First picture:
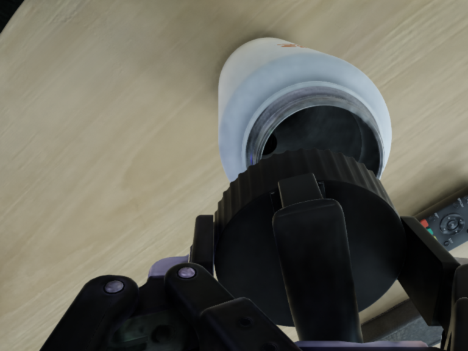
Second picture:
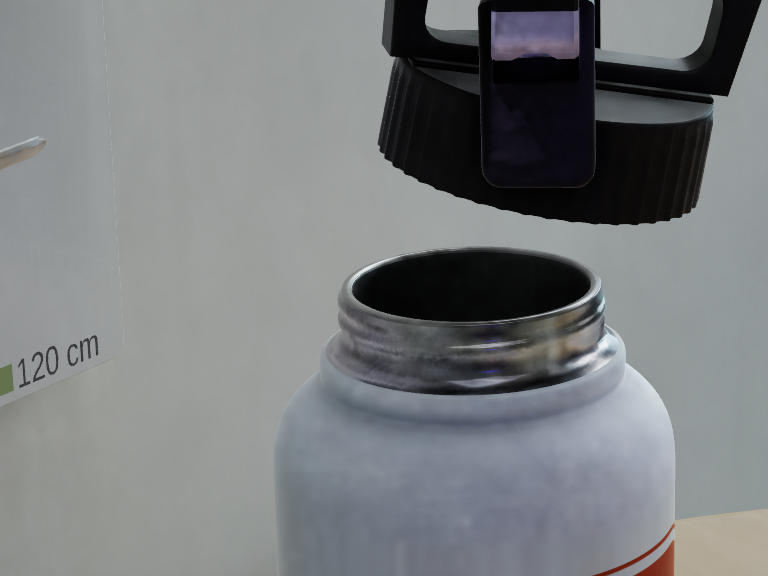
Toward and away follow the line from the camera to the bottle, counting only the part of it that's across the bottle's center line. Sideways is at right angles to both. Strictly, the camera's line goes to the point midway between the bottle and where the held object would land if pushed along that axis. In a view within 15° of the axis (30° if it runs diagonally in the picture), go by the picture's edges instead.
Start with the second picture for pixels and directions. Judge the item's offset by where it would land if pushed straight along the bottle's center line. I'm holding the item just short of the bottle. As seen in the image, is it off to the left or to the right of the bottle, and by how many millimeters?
To the right, 14.7 mm
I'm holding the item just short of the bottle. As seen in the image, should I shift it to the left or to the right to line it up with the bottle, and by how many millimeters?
To the left, 14.7 mm
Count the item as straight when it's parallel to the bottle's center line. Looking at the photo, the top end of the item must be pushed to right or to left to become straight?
left
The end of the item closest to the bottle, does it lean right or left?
It leans left.
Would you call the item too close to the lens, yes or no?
Yes
